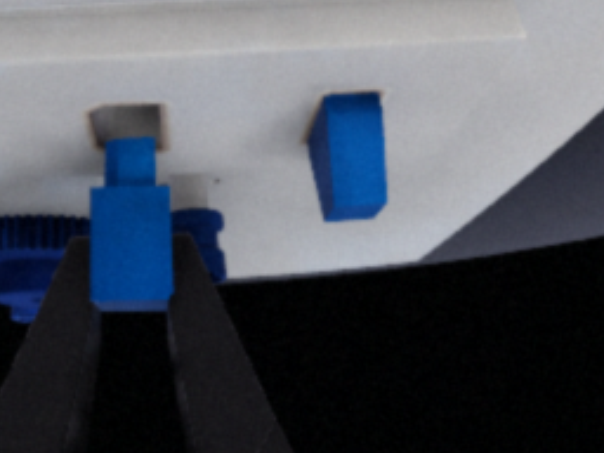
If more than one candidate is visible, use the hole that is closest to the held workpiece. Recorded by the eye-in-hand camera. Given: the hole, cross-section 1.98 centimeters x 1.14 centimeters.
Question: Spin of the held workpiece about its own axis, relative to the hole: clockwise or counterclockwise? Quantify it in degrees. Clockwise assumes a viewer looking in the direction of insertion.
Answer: clockwise, 4 degrees
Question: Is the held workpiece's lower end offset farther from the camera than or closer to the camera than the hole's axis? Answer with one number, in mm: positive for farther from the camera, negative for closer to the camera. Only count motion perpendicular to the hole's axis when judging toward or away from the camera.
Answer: 0.4
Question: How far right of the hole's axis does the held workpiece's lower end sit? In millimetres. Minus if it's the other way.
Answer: 0.3
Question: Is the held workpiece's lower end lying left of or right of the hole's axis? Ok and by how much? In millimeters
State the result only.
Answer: right, 0.3 mm
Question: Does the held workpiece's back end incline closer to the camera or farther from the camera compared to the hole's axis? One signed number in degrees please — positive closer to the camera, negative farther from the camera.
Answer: -4
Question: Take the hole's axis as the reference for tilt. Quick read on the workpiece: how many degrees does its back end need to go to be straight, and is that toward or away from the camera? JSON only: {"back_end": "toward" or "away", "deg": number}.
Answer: {"back_end": "toward", "deg": 4}
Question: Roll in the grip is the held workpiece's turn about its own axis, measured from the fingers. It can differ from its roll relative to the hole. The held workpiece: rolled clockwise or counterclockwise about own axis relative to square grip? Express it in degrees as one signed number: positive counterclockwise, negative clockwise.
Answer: -3
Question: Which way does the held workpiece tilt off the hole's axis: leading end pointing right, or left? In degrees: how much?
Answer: 0 degrees
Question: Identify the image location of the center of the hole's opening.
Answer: [127, 130]
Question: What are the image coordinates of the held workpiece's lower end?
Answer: [129, 152]
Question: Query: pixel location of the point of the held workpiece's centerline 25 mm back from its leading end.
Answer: [131, 301]
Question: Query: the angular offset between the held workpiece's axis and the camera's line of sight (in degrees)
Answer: 73 degrees
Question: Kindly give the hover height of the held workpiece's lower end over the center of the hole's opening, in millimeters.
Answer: 4.0 mm
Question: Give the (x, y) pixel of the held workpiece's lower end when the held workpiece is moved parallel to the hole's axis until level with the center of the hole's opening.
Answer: [129, 131]
